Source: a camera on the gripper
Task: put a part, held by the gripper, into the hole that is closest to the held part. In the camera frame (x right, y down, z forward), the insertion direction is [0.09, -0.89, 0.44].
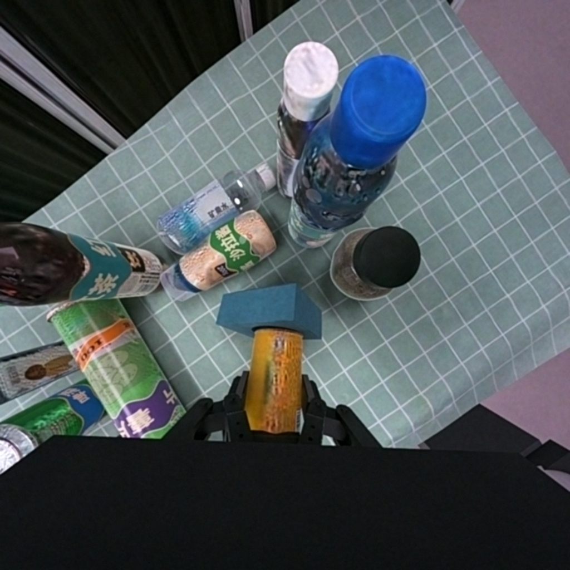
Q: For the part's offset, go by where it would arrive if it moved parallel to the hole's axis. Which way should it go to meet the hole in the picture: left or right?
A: Left
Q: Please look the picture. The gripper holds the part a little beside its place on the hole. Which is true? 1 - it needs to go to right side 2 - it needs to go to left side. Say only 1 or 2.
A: 2
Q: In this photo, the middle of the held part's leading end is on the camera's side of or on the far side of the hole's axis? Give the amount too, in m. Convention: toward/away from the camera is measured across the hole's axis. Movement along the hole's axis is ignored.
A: Can't tell exactly from this view: somewhere between 0.005 m to the camera's side and 0.016 m to the far side. A closer look or another angle would help.
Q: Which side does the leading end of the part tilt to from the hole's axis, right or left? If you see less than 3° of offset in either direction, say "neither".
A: neither
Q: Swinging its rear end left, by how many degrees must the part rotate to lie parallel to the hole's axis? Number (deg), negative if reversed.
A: +1
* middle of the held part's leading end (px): (278, 333)
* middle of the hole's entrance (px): (276, 332)
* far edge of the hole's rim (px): (275, 337)
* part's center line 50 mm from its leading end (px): (274, 388)
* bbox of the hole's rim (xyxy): [251, 325, 300, 337]
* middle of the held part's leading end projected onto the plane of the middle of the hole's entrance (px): (279, 332)
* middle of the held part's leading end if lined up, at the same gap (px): (275, 333)
